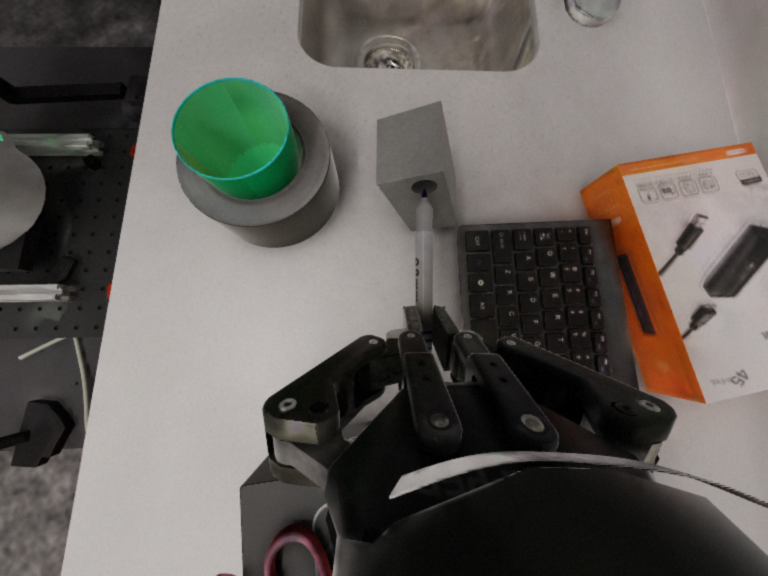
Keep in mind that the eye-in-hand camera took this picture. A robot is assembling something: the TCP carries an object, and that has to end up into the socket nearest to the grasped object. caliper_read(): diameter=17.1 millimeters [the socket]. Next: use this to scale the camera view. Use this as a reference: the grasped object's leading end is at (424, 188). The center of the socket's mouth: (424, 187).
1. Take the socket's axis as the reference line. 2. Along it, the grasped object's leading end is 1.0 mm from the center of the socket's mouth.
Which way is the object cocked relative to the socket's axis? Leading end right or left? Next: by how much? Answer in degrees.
right, 1°
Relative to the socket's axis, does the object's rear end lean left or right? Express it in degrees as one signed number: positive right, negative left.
-1
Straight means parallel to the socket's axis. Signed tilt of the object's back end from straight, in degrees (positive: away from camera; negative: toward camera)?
+7°
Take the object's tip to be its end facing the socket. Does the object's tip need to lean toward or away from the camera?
It needs to lean away from the camera.
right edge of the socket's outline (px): (437, 186)
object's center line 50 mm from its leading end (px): (424, 263)
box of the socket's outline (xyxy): [411, 179, 437, 193]
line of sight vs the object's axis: 67°
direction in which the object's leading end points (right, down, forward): [0.01, -1.00, 0.05]
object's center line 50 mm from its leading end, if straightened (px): (425, 261)
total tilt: 7°
